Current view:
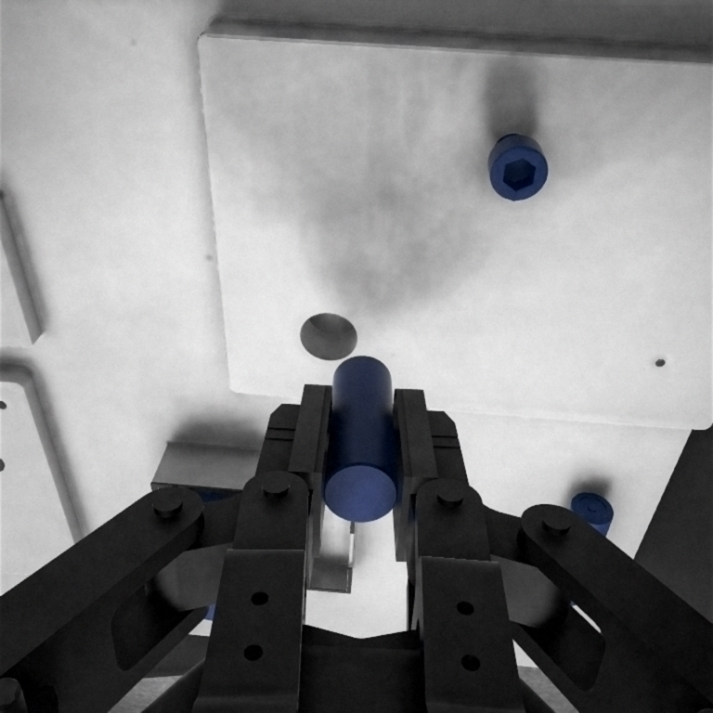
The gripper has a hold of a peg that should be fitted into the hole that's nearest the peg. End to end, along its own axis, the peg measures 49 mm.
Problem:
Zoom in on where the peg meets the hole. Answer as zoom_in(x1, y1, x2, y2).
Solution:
zoom_in(200, 280, 510, 590)
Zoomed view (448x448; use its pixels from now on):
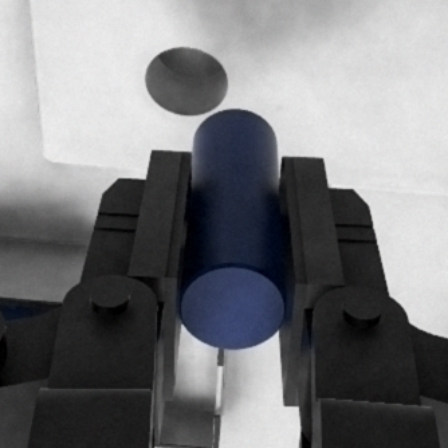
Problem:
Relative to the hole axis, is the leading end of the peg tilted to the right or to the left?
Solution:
Left
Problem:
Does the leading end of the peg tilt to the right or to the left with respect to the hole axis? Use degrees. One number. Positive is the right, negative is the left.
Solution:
-2
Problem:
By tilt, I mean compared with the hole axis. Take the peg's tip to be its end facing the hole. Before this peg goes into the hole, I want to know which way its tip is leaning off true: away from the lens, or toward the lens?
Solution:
Away from the lens
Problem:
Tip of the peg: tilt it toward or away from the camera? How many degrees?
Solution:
Toward, 10°
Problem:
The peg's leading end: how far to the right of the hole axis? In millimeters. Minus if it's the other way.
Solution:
11
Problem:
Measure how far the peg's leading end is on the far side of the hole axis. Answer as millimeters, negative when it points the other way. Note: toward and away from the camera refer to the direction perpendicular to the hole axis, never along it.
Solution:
1
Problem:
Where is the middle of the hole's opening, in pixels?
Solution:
[186, 82]
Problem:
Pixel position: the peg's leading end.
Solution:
[235, 145]
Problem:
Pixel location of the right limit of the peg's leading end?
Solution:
[276, 150]
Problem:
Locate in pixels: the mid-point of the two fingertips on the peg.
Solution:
[233, 224]
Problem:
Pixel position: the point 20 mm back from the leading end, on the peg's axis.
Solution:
[234, 202]
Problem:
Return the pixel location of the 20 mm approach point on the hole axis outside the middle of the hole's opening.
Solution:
[174, 143]
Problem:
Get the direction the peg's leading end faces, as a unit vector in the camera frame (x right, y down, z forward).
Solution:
[0.01, -0.46, 0.89]
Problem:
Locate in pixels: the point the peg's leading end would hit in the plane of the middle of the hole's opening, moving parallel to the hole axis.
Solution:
[240, 95]
